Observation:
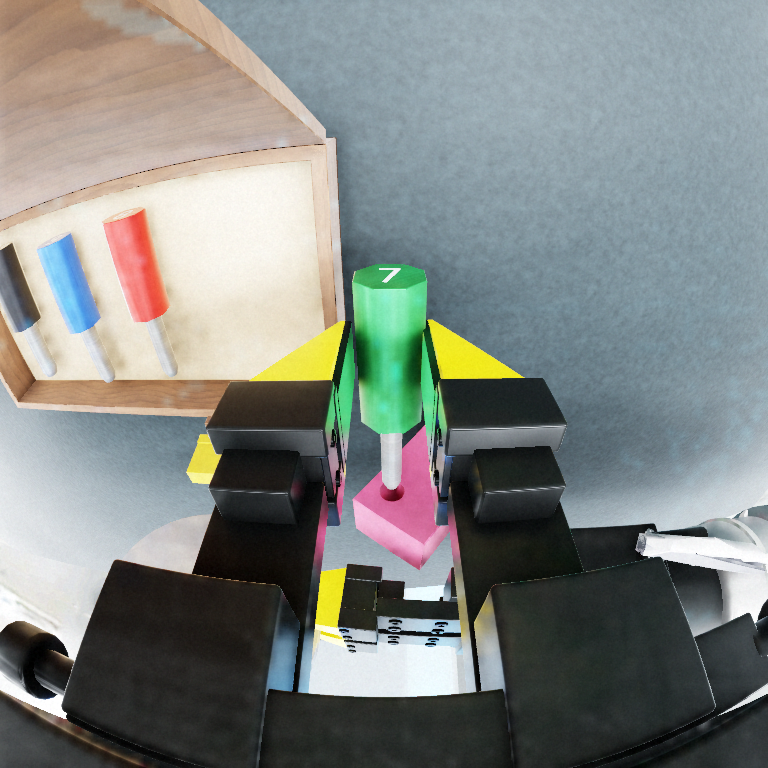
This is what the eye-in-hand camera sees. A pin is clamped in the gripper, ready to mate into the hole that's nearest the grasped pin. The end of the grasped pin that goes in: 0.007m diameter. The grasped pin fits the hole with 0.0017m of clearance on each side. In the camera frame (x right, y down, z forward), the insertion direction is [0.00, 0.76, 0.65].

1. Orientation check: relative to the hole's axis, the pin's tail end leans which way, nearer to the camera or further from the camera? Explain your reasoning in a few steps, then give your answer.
If it were straight, the pin would be seen about 35° from end-on
It's seen about 39° from end-on
Its tail end leans 39 - 35 = 4° further from the camera, so its leading end points nearer to the camera
Answer: further
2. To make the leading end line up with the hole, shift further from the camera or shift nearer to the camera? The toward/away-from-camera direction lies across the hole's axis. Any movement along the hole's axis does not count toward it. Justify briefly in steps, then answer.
Leading end at (391, 485), hole at (391, 491)
Gap along the axis ≈ 16.9 mm
Pushed straight in, it lands at (391, 509)
Its miss has a component of 18.0 px nearer to the camera
Scale that way ≈ 2.02 px/mm
Offset = 18.0 / 2.02 = 8.9 mm
Answer: further
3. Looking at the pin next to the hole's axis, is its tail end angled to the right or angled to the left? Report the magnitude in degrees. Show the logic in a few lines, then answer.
Leading end at (391, 485)
50 mm back along its center line: (390, 374)
If it were straight, that would be at (393, 382)
The difference has a component of 3.1 px to the left
At about 3.54 px/mm, that's 3.1 / 3.54 = 0.9 mm
Its tail end leans asin(0.9 / 50) = 1° that way, so its leading end points to the right
Answer: left, 1°
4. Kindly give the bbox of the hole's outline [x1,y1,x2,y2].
[379, 481, 404, 501]
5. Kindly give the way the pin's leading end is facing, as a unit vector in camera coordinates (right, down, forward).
[0.02, 0.81, 0.59]
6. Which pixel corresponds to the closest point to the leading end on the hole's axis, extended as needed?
(392, 466)
